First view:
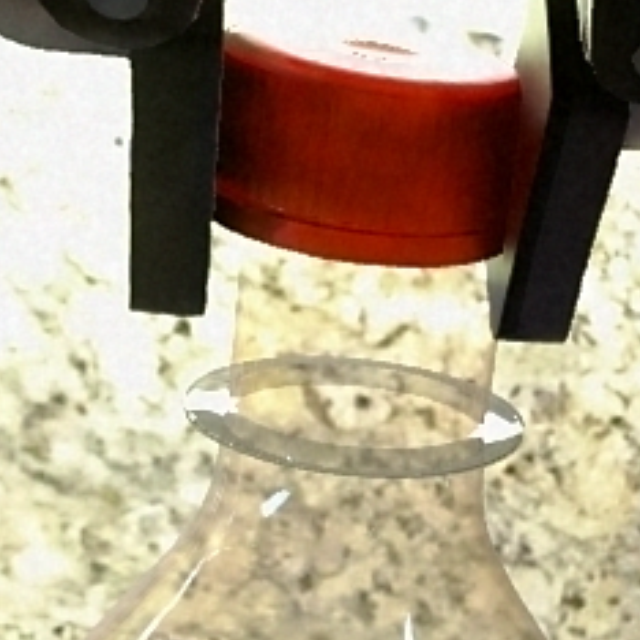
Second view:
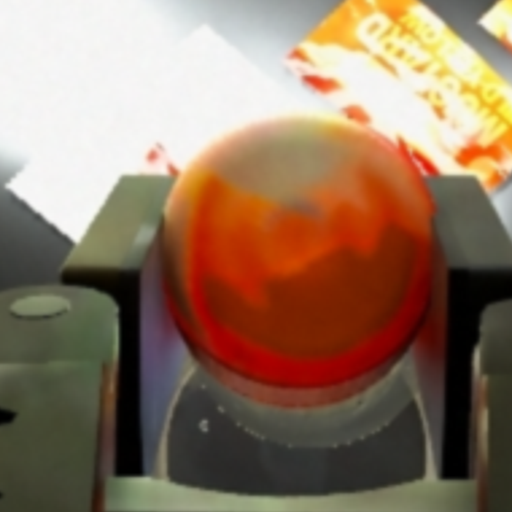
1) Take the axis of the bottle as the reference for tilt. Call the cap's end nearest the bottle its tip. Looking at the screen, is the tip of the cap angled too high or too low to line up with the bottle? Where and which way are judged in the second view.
Too high
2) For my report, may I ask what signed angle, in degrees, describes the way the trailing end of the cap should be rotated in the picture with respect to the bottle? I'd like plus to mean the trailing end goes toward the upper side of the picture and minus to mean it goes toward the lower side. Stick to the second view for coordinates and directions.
+3°
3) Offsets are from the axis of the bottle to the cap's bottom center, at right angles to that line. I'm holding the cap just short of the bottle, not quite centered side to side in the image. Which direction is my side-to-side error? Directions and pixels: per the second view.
Leftward.
